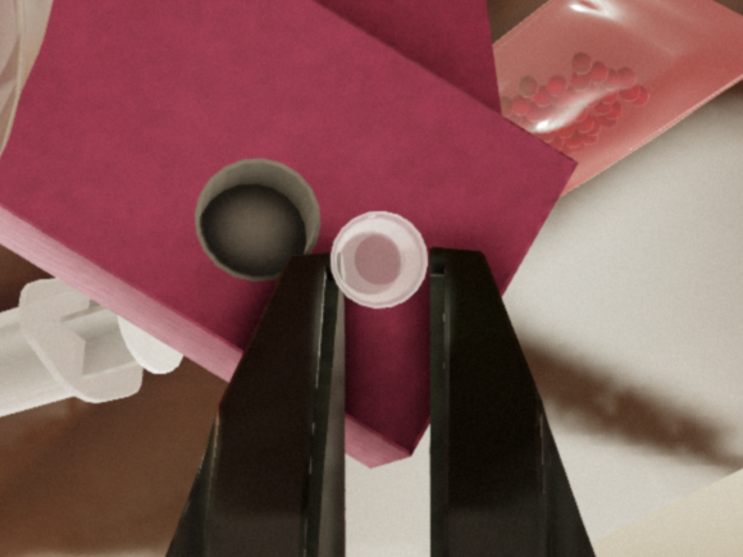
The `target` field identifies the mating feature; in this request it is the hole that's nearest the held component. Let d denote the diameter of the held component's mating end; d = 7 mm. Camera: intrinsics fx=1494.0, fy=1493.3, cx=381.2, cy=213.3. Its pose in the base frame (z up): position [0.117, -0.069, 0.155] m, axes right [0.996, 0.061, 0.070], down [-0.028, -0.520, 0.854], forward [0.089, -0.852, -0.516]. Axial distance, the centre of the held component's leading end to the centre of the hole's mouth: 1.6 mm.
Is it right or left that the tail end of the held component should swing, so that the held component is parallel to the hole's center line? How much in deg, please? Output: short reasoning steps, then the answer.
Leading end at [369, 263]
10 mm back along its center line: [376, 260]
If it were straight, that would be at [386, 243]
The difference has a component of 9.2 px left
At about 11.16 px/mm, that's 9.2 / 11.16 = 0.8 mm
Its tail end leans asin(0.8 / 10) = 5° that way, so its leading end points right
Answer: 5° right
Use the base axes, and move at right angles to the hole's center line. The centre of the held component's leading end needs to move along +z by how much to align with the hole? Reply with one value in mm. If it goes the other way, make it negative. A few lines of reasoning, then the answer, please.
Move right ≈ -10.6 mm, along [1.00, -0.08, 0.02]
Move toward the bottom of the picture ≈ -4.3 mm, along [-0.05, -0.33, 0.94]
z: -10.6 × 0.02 + -4.3 × 0.94 = -4.3 mm
Answer: -4.3
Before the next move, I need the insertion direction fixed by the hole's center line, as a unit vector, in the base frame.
[-0.07, -0.94, -0.33]
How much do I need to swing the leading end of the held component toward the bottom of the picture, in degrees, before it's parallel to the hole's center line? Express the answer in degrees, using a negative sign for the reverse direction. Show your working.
Leading end at [369, 263]
10 mm back along its center line: [376, 260]
If it were straight, that would be at [386, 243]
The difference has a component of 17.3 px toward the bottom of the picture
At about 11.09 px/mm, that's 17.3 / 11.09 = 1.6 mm
Its tail end leans asin(1.6 / 10) = 9° that way, so its leading end points toward the top of the picture
Answer: 9
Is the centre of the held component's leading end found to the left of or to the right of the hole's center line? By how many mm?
10.6 mm right
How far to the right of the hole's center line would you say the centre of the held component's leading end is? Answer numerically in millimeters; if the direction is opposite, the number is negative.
10.6
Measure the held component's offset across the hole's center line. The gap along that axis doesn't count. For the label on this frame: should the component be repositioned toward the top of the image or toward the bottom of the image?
Top
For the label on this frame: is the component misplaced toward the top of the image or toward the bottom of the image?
Bottom
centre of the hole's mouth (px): [258, 219]
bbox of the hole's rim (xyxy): [200, 163, 315, 276]
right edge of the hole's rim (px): [316, 221]
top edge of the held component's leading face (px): [370, 230]
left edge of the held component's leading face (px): [336, 262]
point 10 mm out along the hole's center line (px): [266, 196]
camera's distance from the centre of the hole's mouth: 14.4 cm
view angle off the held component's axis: 4°
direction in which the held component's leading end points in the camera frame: [-0.07, 0.06, 1.00]
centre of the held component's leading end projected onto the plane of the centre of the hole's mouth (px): [367, 266]
